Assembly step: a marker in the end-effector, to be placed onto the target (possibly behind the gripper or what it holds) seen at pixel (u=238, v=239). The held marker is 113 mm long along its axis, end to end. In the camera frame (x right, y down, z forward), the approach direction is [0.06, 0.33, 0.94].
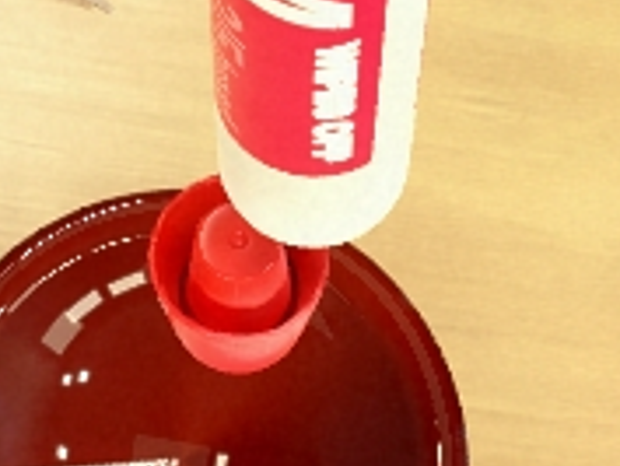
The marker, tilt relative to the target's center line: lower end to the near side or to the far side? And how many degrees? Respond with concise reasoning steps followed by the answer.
Lower end at (312, 162)
30 mm back along its center line: (318, 18)
If it were straight, that would be at (330, 40)
The difference has a component of 21.7 px to the far side
At about 11.13 px/mm, that's 21.7 / 11.13 = 1.9 mm
Its top leans asin(1.9 / 30) = 4° that way, so its lower end points to the near side
=> near side, 4 degrees
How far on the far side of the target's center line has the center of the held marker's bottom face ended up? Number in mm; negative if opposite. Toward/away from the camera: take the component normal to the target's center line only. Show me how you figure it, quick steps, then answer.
Lower end at (312, 162), target at (238, 239)
Gap along the axis ≈ 12.1 mm
Pushed straight on, it lands at (307, 202)
Its miss has a component of 43.7 px to the far side
Scale that way ≈ 9.27 px/mm
Offset = 43.7 / 9.27 = 4.7 mm
=> 4.7
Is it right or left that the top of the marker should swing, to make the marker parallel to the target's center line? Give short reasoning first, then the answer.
Lower end at (312, 162)
30 mm back along its center line: (318, 18)
If it were straight, that would be at (330, 40)
The difference has a component of 13.9 px left
At about 12.18 px/mm, that's 13.9 / 12.18 = 1.1 mm
Its top leans asin(1.1 / 30) = 2° that way, so its lower end points right
=> right
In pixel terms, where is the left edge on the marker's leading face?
(219, 155)
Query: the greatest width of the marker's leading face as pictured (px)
188 px
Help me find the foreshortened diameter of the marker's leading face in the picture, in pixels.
170 px
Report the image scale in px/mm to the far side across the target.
9.3
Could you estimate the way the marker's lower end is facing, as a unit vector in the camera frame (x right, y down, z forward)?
[0.09, 0.39, 0.92]
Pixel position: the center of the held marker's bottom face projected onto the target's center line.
(240, 202)
